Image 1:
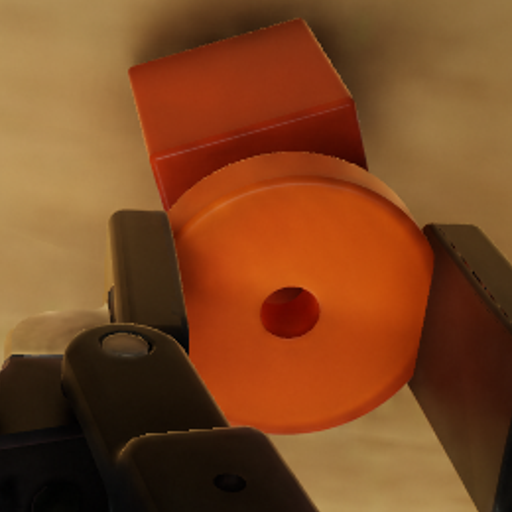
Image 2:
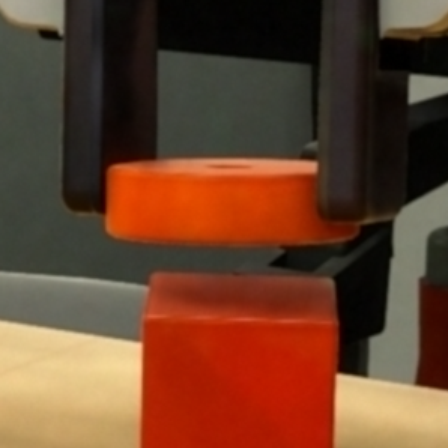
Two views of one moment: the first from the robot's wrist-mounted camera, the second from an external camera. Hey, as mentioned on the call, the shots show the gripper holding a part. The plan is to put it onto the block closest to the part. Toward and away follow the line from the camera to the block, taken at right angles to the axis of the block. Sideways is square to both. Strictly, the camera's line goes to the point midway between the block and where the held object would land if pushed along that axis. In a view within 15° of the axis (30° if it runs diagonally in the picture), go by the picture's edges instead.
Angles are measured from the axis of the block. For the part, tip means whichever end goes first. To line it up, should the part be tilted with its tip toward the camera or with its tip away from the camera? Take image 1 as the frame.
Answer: Tilt it 7° with its tip toward the camera.

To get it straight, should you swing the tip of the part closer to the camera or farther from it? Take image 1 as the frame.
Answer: closer

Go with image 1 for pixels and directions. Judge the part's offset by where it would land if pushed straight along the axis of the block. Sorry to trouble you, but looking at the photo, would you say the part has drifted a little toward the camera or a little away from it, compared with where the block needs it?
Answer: away

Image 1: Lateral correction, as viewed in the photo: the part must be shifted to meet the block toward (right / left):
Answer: Right
